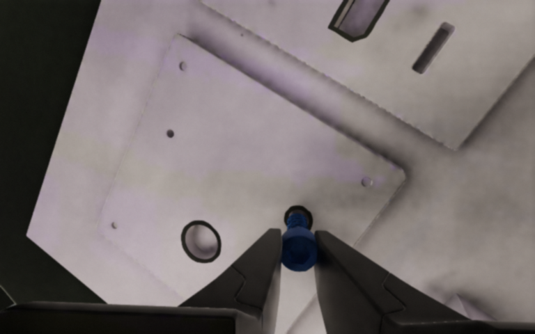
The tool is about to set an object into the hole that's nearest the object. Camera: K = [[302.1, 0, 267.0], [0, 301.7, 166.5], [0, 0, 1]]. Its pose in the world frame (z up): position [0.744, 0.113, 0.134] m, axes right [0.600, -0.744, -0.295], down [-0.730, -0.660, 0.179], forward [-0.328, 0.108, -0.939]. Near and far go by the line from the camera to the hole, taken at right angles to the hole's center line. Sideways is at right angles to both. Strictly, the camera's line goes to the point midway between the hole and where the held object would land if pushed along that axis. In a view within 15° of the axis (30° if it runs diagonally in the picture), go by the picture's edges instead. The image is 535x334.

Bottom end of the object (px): (297, 222)
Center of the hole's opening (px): (298, 220)
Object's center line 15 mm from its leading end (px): (297, 237)
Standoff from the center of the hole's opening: 2.0 mm
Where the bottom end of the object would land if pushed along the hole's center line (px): (298, 220)
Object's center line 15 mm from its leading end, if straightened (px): (288, 236)
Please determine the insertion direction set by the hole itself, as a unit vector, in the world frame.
[0.00, 0.00, -1.00]
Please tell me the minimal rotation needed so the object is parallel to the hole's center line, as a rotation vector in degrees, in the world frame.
[-10, -8, 0]
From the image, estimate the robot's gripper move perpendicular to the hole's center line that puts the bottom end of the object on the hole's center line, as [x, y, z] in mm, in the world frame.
[0.2, 0.1, 0.0]
